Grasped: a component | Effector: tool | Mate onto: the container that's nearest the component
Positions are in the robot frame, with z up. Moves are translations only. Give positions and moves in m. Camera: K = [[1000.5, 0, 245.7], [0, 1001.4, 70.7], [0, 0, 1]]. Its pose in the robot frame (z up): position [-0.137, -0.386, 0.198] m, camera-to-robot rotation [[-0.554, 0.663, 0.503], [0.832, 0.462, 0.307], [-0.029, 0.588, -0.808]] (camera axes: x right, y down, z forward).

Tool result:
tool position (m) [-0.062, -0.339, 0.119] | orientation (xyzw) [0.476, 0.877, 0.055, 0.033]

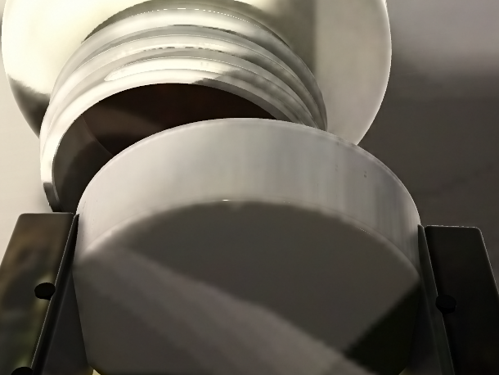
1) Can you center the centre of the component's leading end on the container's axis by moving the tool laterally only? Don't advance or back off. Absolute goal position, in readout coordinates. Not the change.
[-0.057, -0.346, 0.119]

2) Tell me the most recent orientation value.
[0.476, 0.877, 0.055, 0.033]
